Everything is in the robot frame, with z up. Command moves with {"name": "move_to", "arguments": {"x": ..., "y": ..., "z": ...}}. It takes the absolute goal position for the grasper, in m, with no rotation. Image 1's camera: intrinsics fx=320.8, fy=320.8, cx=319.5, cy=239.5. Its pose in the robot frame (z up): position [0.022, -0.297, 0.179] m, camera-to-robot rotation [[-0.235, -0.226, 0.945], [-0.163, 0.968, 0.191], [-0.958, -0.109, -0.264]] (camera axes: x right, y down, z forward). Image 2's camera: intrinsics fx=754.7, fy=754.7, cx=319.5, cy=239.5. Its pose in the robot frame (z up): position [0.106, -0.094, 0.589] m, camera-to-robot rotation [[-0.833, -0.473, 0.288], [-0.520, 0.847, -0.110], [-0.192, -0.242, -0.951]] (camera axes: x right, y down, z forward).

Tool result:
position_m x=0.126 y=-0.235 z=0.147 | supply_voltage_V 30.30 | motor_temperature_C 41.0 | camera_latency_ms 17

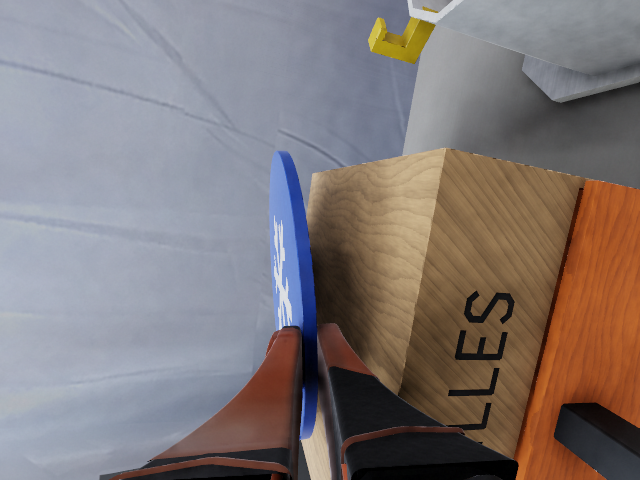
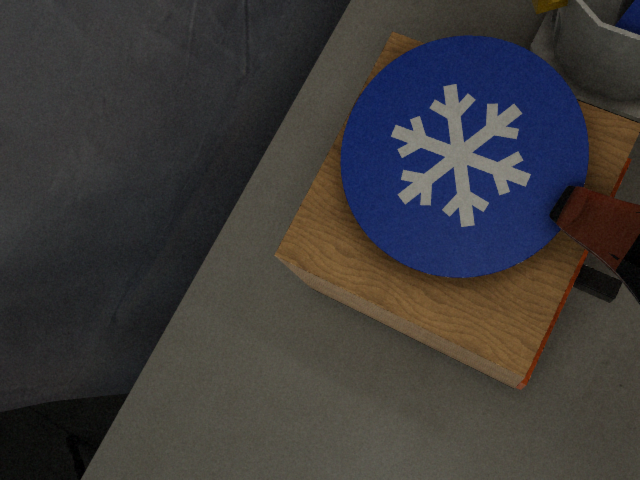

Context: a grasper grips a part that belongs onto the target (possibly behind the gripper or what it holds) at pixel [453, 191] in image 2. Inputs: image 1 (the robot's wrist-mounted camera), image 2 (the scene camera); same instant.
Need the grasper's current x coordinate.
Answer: 0.126 m
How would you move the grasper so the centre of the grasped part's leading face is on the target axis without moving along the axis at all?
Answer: {"name": "move_to", "arguments": {"x": 0.122, "y": -0.220, "z": 0.147}}
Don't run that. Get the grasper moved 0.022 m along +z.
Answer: {"name": "move_to", "arguments": {"x": 0.126, "y": -0.235, "z": 0.169}}
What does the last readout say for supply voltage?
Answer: 30.30 V
